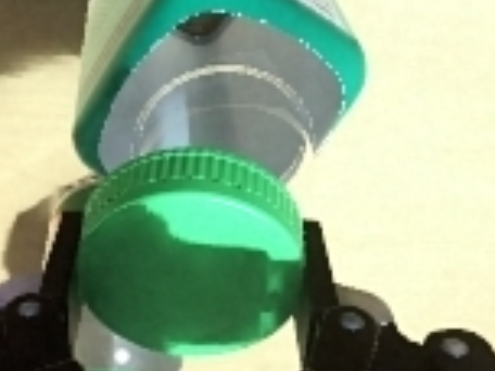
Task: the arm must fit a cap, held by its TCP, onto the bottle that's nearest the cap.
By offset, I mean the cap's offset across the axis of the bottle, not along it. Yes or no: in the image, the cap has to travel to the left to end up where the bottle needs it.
No

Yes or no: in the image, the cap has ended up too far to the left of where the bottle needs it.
Yes

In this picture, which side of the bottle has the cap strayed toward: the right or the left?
It has strayed toward the left.

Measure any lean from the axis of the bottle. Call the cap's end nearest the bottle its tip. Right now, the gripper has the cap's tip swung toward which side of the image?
Right

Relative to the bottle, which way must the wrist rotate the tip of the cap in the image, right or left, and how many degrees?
Left, 5 degrees

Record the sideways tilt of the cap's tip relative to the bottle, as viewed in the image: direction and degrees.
Right, 5°
